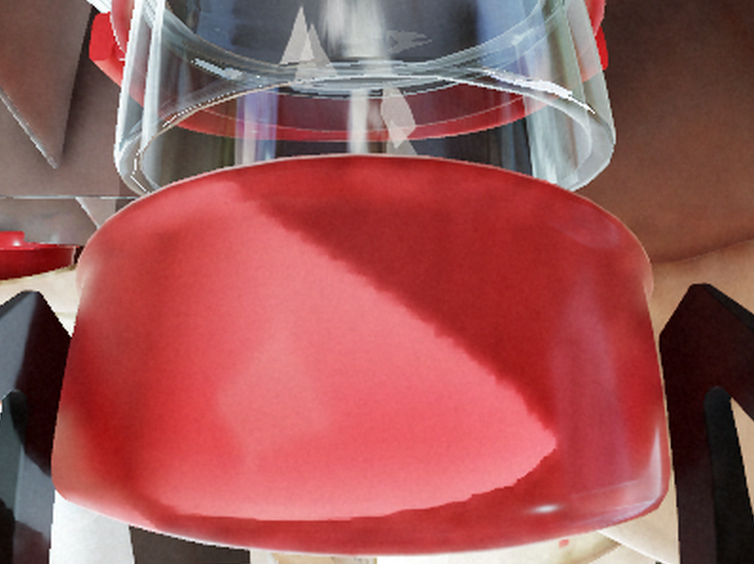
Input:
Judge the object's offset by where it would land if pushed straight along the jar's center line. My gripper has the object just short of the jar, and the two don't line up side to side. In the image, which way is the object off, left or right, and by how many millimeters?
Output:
Left, 1.4 mm
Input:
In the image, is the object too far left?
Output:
Yes
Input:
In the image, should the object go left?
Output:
No
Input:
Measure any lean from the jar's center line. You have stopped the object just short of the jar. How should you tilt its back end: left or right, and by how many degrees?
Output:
Right, 2°
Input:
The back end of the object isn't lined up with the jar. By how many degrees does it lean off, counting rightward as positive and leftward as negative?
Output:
-2°
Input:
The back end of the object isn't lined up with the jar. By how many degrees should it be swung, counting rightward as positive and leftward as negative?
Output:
+2°
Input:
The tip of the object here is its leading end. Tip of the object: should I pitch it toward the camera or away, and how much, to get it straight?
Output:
Toward, 21°
